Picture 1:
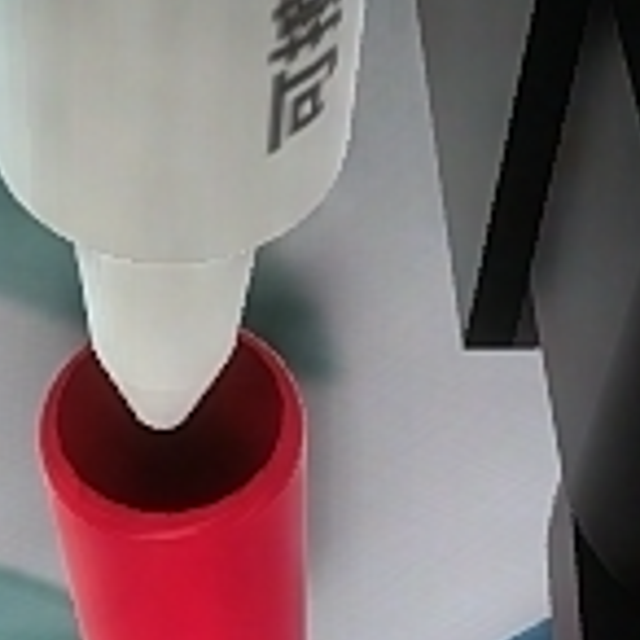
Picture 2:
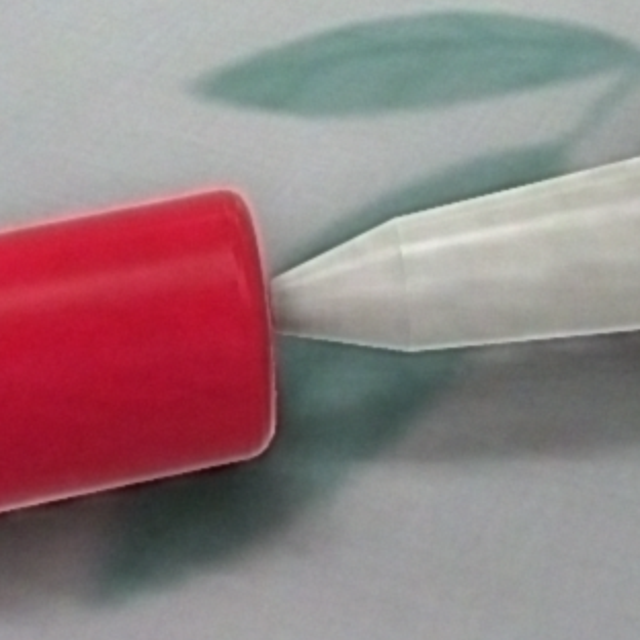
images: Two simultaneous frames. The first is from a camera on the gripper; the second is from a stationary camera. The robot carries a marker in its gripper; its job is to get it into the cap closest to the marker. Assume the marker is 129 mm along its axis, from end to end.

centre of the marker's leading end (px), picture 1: (161, 408)
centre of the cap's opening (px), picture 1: (169, 413)
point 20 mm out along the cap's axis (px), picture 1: (144, 195)
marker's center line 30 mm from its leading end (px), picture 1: (170, 68)
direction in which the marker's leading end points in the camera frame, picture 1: [-0.02, 0.65, 0.76]
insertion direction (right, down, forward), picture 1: [0.06, 0.67, 0.74]
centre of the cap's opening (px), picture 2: (258, 315)
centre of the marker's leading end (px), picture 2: (269, 307)
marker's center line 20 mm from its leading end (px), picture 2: (588, 251)
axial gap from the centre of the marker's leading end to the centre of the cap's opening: 0.7 mm
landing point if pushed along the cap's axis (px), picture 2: (257, 309)
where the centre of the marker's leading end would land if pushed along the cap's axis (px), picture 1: (162, 415)
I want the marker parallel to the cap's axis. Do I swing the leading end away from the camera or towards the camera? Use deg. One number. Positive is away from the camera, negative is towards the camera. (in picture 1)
-2
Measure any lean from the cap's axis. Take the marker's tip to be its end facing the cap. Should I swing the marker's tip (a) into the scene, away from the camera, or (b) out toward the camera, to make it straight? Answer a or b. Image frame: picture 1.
b
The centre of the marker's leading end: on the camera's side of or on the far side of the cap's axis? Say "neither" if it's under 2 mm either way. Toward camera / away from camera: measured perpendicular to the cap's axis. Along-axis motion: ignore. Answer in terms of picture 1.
neither
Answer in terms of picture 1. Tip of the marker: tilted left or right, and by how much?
Left by 4°
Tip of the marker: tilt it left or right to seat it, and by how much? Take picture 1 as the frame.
Right by 4°
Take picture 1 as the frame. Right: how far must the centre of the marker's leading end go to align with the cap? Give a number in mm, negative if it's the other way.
0.4
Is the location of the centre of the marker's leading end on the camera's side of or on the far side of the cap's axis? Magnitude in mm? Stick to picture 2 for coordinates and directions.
far side, 0.2 mm
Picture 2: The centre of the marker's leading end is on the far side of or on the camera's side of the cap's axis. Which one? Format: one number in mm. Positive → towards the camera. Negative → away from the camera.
-0.2
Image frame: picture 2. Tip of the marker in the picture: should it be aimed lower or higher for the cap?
lower
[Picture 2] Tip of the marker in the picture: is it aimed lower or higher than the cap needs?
higher
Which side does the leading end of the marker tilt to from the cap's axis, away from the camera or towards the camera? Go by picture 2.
away
